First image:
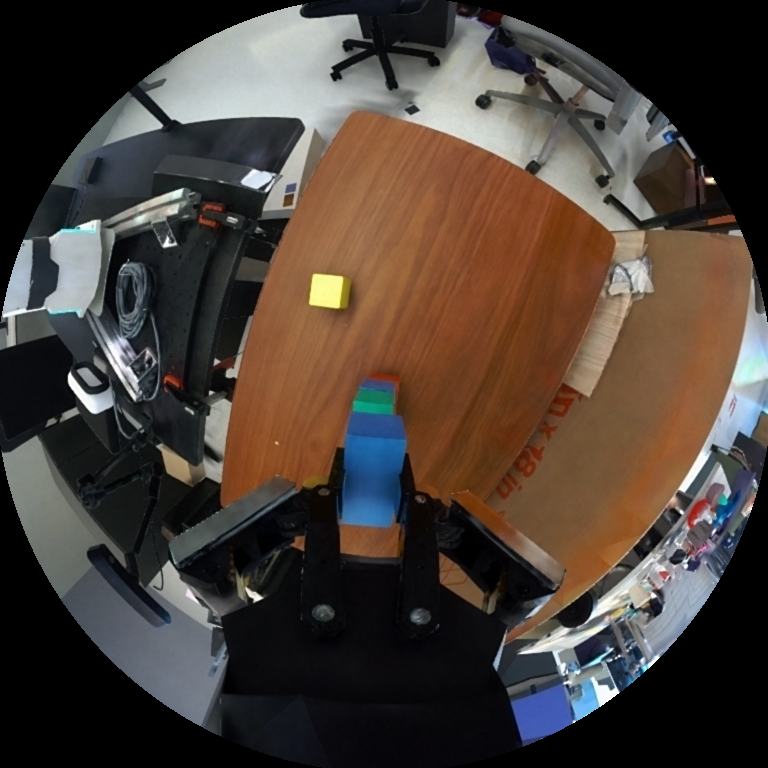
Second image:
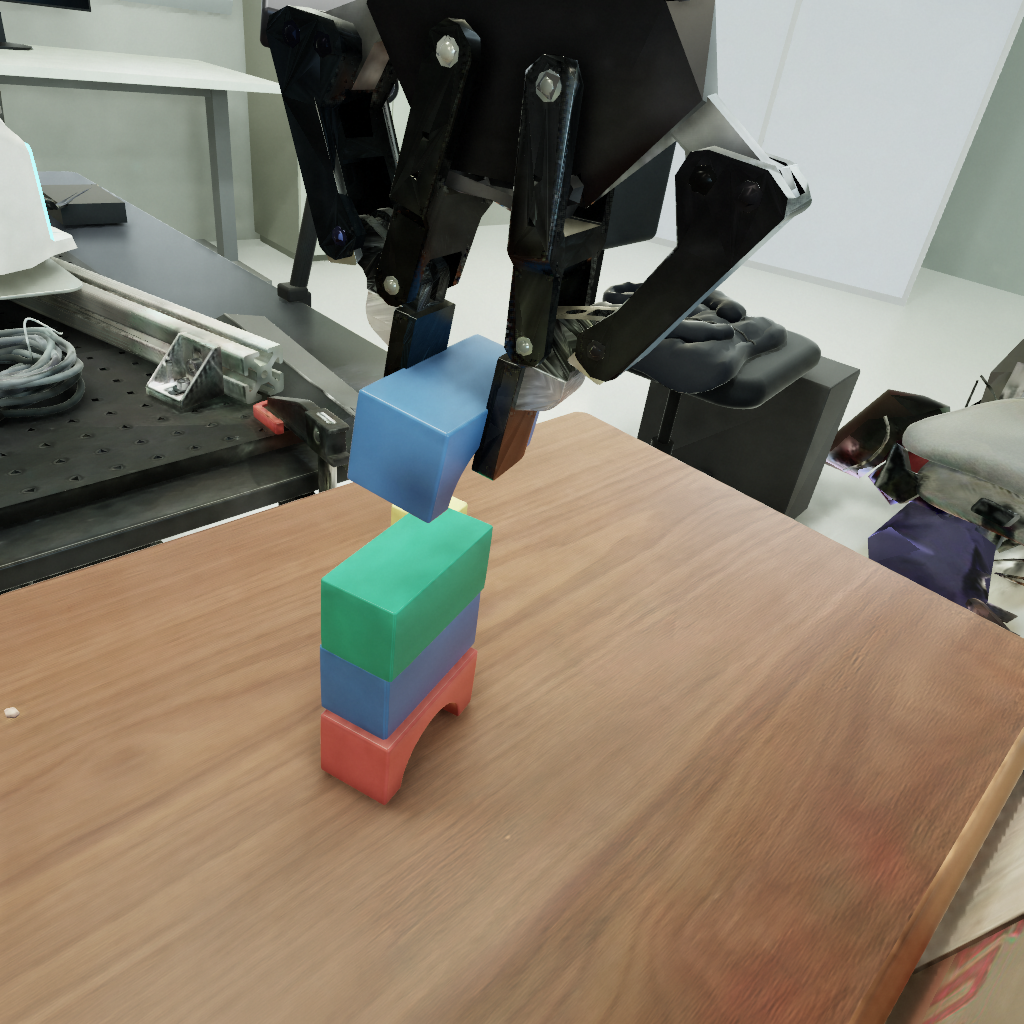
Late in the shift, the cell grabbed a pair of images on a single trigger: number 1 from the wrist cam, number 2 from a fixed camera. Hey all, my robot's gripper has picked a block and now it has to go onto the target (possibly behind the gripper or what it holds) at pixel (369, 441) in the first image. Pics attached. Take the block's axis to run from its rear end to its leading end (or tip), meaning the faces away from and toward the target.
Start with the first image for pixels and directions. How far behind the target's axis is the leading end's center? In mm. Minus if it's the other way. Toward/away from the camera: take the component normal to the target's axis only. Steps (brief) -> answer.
The first image: leading end at (371, 457), target at (369, 441)
The second image: leading end at (445, 461), target at (413, 549)
Let g be the gap along the axis, d the offset away from the first image's camera, and s the offset to the right in the first image
s ≈ 4.0 mm
In the first image it looks 9.3 mm out along the axis: 0.49 g + 0.87 d - 0.02 s = 9.3
In the second image it looks 27.9 mm out along the axis: 0.81 g - 0.44 d - 0.39 s = 27.9
Solving: g = 32.3 mm, d = -7.4 mm
So: -7.4
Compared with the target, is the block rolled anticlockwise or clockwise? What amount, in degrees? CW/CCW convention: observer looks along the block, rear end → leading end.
Clockwise, 1 deg
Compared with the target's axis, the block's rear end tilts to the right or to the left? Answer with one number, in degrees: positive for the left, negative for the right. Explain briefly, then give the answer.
Leading end at (371, 457)
20 mm back along its center line: (370, 477)
If it were straight, that would be at (365, 476)
The difference has a component of 4.7 px to the right
At about 1.85 px/mm, that's 4.7 / 1.85 = 2.5 mm
Its rear end leans asin(2.5 / 20) = 7° that way, so its leading end points to the left
So: -7
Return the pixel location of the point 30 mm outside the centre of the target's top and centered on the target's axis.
(362, 463)
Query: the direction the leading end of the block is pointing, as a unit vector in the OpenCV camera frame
[-0.02, -0.30, 0.95]
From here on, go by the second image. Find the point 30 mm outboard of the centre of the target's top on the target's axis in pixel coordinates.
(418, 470)
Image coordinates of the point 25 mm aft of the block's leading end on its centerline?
(460, 390)
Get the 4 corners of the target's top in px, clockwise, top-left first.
(317, 578), (427, 497), (495, 525), (395, 615)
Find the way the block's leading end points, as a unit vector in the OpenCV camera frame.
[-0.23, 0.78, 0.58]
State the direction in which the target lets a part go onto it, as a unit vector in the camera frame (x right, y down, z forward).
[-0.13, 0.84, 0.53]
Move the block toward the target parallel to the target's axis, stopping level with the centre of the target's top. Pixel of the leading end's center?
(437, 546)
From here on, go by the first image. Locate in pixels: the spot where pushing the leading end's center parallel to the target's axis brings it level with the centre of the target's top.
(377, 434)
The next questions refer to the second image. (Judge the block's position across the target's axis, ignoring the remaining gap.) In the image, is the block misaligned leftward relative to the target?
No
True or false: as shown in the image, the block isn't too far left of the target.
True
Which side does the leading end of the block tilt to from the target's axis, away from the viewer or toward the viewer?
Away
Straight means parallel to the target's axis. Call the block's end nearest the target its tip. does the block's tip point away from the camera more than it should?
yes
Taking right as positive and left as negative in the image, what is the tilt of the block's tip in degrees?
-6°
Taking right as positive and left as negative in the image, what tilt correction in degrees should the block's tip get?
6°
